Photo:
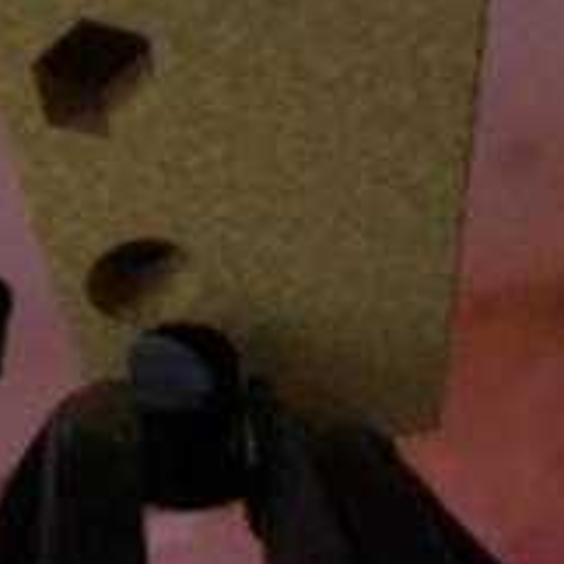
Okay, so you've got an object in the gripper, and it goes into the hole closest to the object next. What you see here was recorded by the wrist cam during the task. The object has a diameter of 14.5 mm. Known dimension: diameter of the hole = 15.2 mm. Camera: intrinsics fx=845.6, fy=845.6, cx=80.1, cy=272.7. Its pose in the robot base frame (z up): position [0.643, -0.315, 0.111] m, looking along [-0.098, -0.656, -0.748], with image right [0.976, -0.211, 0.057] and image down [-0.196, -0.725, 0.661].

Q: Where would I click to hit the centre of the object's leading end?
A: (180,342)
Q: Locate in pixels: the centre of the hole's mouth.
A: (143,283)
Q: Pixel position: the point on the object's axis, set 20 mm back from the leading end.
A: (188,485)
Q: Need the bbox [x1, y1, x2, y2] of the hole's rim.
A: [84, 238, 201, 325]
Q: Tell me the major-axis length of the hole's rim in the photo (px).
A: 117 px
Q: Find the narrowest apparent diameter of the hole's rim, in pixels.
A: 85 px
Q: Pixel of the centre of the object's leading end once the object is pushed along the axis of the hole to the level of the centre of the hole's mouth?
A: (173,308)
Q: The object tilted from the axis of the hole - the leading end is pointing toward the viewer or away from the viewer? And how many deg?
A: toward, 8°
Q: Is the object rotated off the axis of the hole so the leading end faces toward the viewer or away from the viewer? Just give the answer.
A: toward
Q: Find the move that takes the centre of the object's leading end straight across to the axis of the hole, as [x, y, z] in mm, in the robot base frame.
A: [-3.2, 5.7, 0.0]
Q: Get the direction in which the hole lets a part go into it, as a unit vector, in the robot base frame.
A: [0.00, 0.00, -1.00]
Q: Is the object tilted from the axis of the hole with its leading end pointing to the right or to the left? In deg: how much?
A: right, 6°
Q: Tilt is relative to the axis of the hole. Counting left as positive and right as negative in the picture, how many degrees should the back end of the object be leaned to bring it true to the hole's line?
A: -6°
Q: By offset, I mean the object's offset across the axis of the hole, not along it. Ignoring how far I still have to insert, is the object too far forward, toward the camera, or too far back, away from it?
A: It's too far back.
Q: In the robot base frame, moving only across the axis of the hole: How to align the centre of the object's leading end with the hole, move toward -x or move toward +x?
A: -x
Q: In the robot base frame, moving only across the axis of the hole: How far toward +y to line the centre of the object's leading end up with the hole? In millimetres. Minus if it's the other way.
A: 5.7
